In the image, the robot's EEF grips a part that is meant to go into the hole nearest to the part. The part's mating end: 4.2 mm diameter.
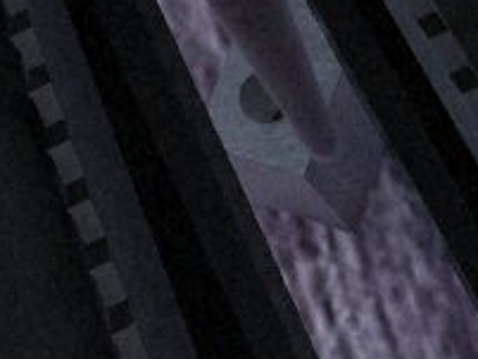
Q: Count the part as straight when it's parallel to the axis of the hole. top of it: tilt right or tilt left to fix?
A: left

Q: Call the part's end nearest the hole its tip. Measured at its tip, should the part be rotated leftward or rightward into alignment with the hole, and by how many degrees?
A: Rightward, 7°

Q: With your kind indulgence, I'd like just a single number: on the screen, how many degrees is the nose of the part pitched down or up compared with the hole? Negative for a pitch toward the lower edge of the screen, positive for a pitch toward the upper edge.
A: +6°

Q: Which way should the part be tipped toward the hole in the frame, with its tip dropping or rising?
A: dropping
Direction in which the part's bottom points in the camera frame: [0.05, 0.21, 0.98]
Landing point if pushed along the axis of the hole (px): (327, 151)
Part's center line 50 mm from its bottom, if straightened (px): (227, 26)
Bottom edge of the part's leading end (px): (326, 165)

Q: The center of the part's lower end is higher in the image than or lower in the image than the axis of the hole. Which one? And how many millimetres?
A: Lower, 7.3 mm
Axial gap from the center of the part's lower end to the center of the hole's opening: 0.5 mm
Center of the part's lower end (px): (326, 150)

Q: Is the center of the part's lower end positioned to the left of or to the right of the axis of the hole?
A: Right

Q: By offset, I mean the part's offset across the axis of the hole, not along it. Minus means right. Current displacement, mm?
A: -7.7 mm
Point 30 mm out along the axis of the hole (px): (205, 22)
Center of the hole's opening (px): (266, 95)
